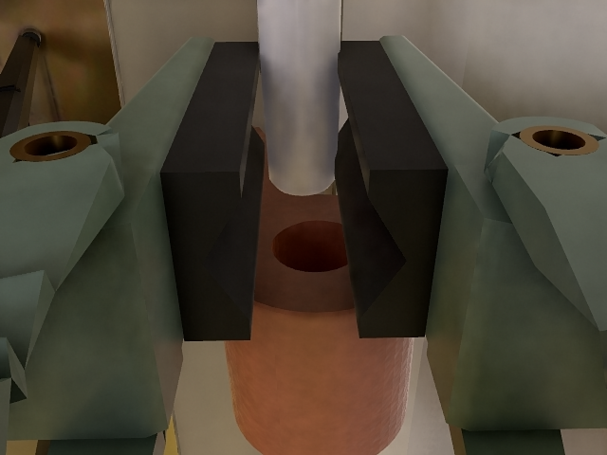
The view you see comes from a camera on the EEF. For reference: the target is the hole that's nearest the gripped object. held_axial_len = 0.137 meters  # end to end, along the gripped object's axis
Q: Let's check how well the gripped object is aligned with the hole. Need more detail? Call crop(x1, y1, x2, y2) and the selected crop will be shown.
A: crop(150, 20, 510, 380)
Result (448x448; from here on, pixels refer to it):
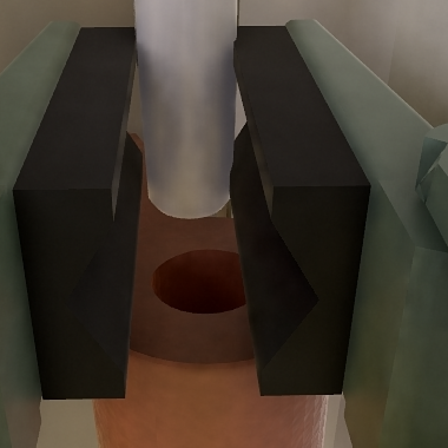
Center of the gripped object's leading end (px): (190, 202)
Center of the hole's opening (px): (207, 279)
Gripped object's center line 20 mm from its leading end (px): (187, 67)
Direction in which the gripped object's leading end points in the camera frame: [0.02, 0.84, 0.54]
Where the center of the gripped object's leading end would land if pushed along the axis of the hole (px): (192, 270)
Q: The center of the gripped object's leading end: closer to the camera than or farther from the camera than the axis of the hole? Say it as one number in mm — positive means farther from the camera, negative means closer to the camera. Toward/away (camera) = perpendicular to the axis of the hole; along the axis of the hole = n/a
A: +2.7
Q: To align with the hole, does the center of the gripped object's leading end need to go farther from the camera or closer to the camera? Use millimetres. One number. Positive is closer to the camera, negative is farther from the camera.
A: +2.7
